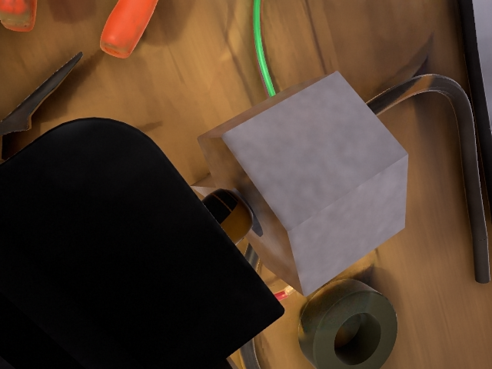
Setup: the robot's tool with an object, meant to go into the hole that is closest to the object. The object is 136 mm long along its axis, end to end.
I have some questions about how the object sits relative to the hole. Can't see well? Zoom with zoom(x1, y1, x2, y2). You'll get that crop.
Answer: zoom(140, 120, 280, 260)
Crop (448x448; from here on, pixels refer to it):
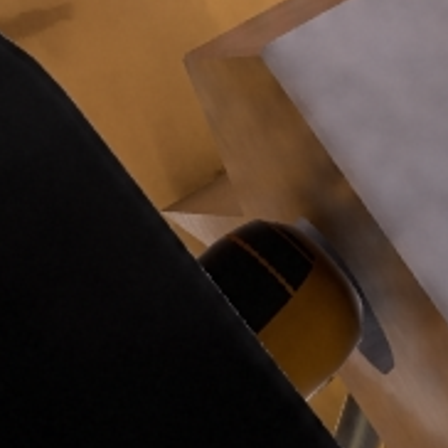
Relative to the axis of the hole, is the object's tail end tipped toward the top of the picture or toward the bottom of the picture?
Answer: down
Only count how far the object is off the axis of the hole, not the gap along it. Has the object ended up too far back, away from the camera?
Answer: No
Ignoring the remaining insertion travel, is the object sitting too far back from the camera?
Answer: No.
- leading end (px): (328, 263)
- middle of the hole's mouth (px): (342, 296)
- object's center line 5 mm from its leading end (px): (286, 299)
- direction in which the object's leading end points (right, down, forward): [0.73, -0.64, 0.24]
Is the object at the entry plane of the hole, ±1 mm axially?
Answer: yes
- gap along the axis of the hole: 0.6 mm
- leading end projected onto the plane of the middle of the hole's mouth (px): (333, 259)
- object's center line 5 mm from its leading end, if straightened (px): (281, 291)
